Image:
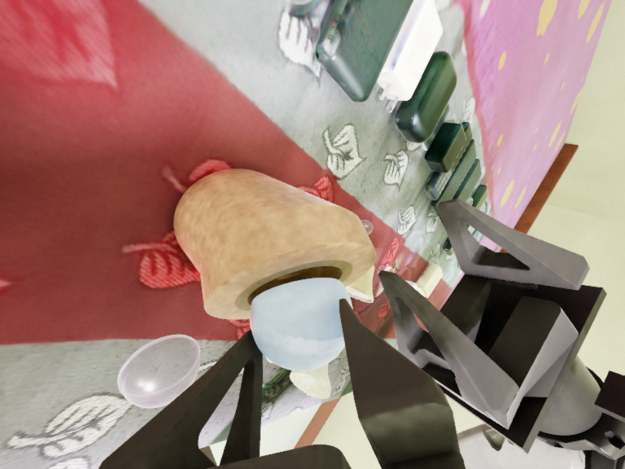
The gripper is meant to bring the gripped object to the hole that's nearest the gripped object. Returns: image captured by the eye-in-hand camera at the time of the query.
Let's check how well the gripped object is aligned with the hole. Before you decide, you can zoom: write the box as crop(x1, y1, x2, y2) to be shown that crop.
crop(200, 250, 370, 420)
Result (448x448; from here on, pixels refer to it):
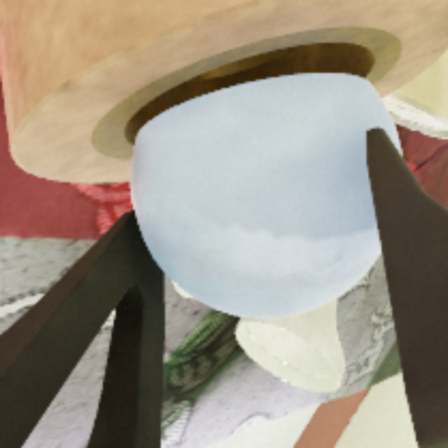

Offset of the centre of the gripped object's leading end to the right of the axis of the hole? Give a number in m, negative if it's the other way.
0.000

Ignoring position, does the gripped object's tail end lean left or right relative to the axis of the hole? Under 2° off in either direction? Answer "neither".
Left

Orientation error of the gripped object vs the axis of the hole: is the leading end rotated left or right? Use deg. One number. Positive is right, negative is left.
5

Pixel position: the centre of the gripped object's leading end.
(258, 117)

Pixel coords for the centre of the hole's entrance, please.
(254, 101)

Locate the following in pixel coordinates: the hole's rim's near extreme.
(241, 57)

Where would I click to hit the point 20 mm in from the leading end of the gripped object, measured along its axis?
(275, 204)

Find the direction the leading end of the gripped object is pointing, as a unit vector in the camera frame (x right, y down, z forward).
[-0.22, -0.86, 0.46]

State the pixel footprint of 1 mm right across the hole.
4.2

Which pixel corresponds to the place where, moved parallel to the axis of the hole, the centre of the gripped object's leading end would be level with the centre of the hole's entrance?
(253, 101)

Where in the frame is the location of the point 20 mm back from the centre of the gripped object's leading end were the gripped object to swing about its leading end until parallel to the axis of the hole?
(283, 201)
